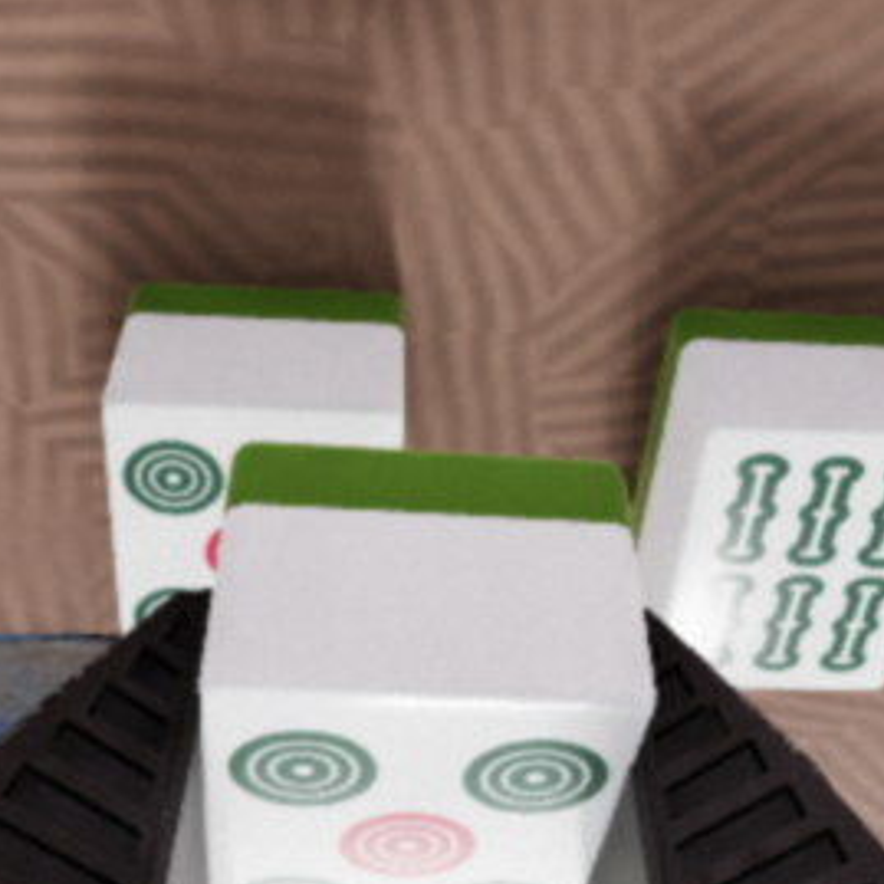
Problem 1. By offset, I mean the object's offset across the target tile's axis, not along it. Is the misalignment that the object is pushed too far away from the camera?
No
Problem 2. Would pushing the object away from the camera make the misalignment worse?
No
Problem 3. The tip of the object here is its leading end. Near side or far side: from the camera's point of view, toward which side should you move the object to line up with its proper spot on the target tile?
Far side
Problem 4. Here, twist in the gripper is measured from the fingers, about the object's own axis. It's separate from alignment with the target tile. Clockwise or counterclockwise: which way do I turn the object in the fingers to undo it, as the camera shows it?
counterclockwise
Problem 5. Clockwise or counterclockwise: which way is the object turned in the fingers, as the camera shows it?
clockwise
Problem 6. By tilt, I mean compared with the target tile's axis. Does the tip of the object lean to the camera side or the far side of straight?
It leans to the camera side, by 7.1°.
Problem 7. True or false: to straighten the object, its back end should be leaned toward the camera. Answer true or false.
true
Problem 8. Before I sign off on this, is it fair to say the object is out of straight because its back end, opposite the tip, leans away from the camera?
Yes
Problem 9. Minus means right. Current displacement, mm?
-18 mm
